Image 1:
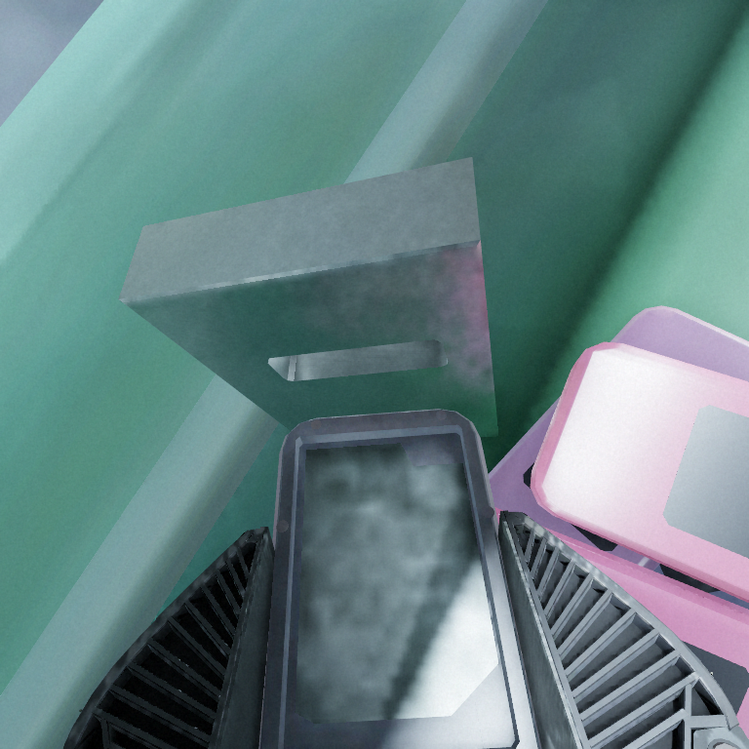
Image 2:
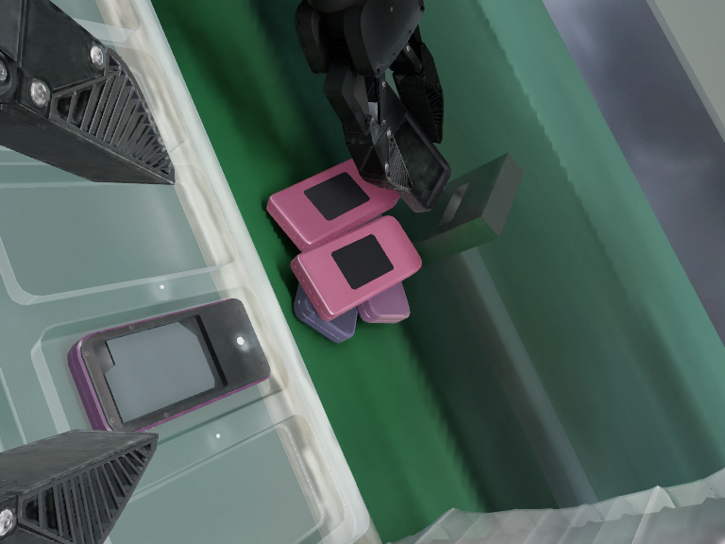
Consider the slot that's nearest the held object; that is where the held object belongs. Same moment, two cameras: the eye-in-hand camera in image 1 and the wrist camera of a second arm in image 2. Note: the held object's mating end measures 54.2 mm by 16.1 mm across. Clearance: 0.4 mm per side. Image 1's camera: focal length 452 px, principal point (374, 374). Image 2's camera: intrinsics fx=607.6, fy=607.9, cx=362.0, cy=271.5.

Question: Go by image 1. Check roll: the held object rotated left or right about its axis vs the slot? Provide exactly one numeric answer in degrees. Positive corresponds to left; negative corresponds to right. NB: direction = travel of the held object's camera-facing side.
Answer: -12

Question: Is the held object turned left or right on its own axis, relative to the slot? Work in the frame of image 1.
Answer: Right

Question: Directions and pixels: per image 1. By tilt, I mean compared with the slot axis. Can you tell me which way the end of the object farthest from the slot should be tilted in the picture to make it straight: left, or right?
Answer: Left

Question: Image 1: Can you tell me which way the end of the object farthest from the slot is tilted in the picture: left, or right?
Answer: Right

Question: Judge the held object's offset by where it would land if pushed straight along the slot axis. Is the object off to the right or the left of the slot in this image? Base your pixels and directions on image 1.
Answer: The right

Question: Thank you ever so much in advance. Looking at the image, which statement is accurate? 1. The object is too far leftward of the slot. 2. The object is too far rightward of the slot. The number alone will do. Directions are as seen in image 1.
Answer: 2

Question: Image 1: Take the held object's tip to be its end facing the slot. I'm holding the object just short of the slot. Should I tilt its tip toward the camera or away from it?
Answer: Toward the camera.

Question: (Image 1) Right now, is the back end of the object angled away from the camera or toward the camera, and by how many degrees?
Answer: Toward the camera, 10 degrees
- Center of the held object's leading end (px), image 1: (378, 422)
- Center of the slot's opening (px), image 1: (356, 362)
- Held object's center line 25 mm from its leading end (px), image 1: (383, 506)
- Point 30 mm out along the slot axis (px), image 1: (351, 456)
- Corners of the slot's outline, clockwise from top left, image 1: (263, 358), (441, 338), (449, 366), (287, 381)
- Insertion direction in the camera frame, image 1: [0.03, -0.90, 0.44]
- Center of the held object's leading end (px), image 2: (436, 193)
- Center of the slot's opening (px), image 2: (454, 203)
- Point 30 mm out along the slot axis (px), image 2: (433, 179)
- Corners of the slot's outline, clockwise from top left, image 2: (455, 188), (469, 181), (451, 220), (437, 226)
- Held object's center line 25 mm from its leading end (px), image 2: (420, 174)
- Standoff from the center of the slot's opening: 19.5 mm
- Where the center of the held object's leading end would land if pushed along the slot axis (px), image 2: (449, 209)
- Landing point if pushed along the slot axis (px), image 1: (380, 363)
